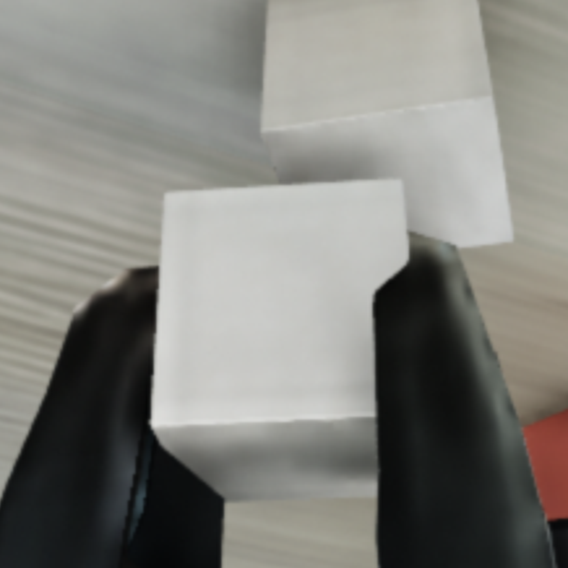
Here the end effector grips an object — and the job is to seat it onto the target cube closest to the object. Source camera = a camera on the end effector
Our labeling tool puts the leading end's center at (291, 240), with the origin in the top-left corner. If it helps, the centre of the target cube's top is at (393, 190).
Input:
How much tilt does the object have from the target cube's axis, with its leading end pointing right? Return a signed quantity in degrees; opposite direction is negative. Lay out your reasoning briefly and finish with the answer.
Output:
Leading end at (291, 240)
20 mm back along its center line: (295, 391)
If it were straight, that would be at (289, 379)
The difference has a component of 5.1 px right
At about 8.52 px/mm, that's 5.1 / 8.52 = 0.6 mm
Its tail end leans asin(0.6 / 20) = 2° that way, so its leading end points left
=> -2
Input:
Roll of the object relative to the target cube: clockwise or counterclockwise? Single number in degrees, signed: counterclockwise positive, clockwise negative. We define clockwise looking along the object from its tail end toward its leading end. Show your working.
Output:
Across its leading end, its midline runs from (182, 247) to (402, 234)
Matched to the target cube, that would run from (186, 254) to (401, 226)
So it's rolled about 8° clockwise
=> -8
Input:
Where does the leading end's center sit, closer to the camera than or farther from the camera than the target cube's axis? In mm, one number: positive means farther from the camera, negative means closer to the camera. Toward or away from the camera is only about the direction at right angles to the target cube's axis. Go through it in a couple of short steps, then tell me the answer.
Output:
Leading end at (291, 240), target cube at (393, 190)
Gap along the axis ≈ 4.5 mm
Pushed straight on, it lands at (292, 213)
Its miss has a component of 21.4 px farther from the camera
Scale that way ≈ 4.89 px/mm
Offset = 21.4 / 4.89 = 4.4 mm
=> 4.4
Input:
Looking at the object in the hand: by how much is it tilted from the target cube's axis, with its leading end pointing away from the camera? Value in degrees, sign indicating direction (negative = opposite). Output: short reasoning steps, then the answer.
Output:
Leading end at (291, 240)
20 mm back along its center line: (295, 391)
If it were straight, that would be at (289, 379)
The difference has a component of 14.1 px farther from the camera
At about 4.46 px/mm, that's 14.1 / 4.46 = 3.2 mm
Its tail end leans asin(3.2 / 20) = 9° that way, so its leading end points closer to the camera
=> -9
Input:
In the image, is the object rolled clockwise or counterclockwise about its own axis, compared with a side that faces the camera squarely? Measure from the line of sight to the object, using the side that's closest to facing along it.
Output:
counterclockwise
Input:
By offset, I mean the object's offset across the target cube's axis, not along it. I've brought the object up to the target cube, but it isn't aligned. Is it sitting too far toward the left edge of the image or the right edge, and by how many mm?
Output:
The left edge, 13.3 mm
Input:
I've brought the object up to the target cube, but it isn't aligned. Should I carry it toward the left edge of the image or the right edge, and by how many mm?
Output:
The right edge, 13.3 mm
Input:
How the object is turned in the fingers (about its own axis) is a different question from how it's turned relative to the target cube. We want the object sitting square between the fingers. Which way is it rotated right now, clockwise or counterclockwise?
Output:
Right now it's rotated clockwise, by 12°.
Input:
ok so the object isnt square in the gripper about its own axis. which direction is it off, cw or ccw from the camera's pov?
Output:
cw
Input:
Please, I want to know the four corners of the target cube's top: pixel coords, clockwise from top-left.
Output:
(258, 131), (494, 96), (515, 243), (309, 268)
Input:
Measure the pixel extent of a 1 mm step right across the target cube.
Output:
7.8
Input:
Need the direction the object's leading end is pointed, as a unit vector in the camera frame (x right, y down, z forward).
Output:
[-0.02, -0.80, 0.60]
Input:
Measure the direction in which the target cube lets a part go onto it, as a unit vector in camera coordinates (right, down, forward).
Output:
[0.02, -0.69, 0.72]
